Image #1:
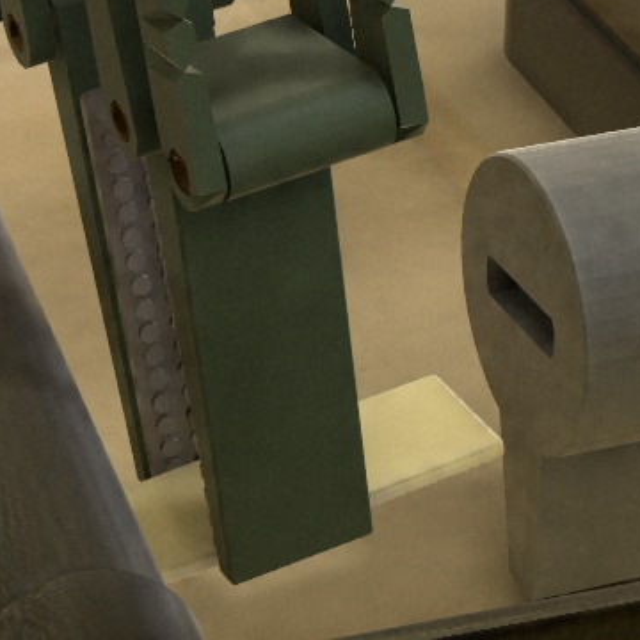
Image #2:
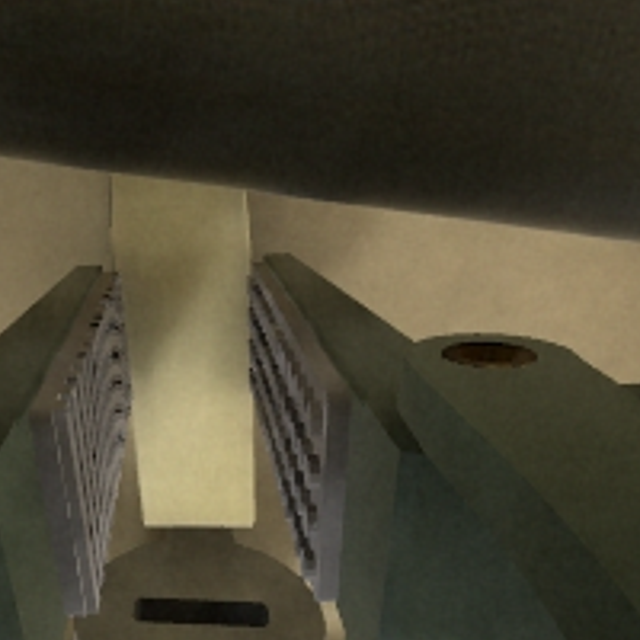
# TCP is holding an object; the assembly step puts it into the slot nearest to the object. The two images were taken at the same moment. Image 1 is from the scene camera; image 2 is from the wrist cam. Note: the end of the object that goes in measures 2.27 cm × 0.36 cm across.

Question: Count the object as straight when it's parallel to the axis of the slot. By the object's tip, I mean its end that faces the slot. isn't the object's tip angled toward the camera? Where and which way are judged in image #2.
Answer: yes
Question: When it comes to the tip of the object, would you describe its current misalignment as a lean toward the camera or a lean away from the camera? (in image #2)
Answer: Toward
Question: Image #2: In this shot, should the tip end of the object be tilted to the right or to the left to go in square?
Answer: It should be tilted to the left.
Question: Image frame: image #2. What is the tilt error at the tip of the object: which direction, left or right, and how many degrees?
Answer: Right, 7°
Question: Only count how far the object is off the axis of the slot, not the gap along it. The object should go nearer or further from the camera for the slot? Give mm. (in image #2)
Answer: Nearer, 17 mm.
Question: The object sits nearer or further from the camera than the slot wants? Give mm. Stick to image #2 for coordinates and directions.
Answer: Further, 17 mm.
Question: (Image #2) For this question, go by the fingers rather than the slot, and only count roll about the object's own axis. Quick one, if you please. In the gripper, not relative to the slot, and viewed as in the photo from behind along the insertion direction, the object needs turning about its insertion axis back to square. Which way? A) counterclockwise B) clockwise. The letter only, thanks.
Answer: A
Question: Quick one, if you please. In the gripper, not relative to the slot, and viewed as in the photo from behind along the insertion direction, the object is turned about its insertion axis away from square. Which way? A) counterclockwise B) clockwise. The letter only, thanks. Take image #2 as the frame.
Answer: B
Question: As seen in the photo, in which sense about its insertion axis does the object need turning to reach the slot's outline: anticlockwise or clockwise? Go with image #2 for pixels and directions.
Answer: anticlockwise
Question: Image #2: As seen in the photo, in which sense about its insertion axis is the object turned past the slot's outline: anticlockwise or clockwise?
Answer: clockwise
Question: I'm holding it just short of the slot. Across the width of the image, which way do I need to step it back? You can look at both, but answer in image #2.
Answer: To the right.
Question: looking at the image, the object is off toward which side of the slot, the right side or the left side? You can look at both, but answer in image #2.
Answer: the left side
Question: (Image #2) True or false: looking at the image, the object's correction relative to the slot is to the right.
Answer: True
